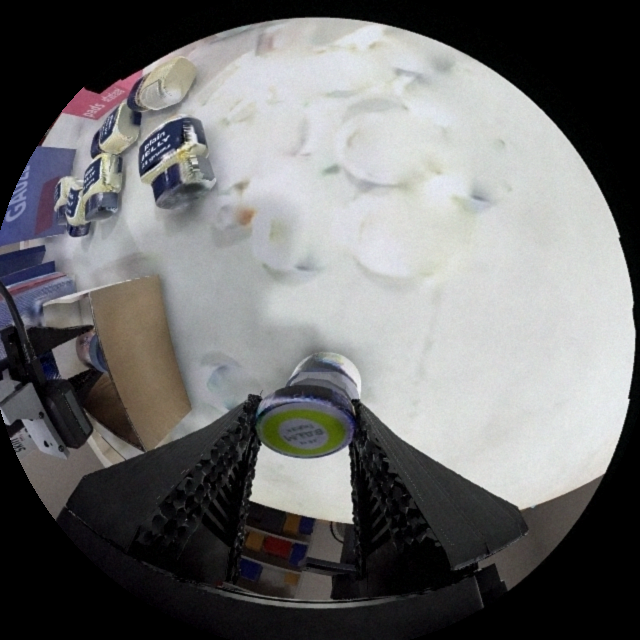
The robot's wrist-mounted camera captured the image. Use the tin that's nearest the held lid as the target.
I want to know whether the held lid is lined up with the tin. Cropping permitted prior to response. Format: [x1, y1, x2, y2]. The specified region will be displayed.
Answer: [230, 310, 410, 490]
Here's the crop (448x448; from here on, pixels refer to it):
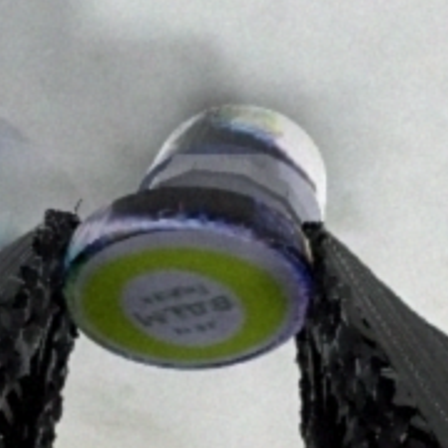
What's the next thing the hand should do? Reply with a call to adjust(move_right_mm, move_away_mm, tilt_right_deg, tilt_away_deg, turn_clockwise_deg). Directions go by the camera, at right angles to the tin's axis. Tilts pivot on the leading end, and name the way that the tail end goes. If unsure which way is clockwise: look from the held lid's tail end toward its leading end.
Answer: adjust(3.5, 5.8, -12, -4, 0)
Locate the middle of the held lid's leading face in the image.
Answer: (187, 276)
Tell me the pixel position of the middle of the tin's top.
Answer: (219, 245)
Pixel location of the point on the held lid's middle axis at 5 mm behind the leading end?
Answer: (185, 300)
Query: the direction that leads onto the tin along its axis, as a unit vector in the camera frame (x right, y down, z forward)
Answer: [0.19, -0.30, 0.94]
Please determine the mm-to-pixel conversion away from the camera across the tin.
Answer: 3.8
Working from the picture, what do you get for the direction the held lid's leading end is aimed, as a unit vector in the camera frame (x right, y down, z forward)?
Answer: [0.00, -0.42, 0.91]
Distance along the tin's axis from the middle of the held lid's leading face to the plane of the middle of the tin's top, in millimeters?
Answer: 16.8 mm
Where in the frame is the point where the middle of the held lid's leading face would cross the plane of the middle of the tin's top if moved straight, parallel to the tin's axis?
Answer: (208, 218)
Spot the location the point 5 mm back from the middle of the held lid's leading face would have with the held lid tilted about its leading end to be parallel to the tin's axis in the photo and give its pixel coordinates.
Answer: (179, 297)
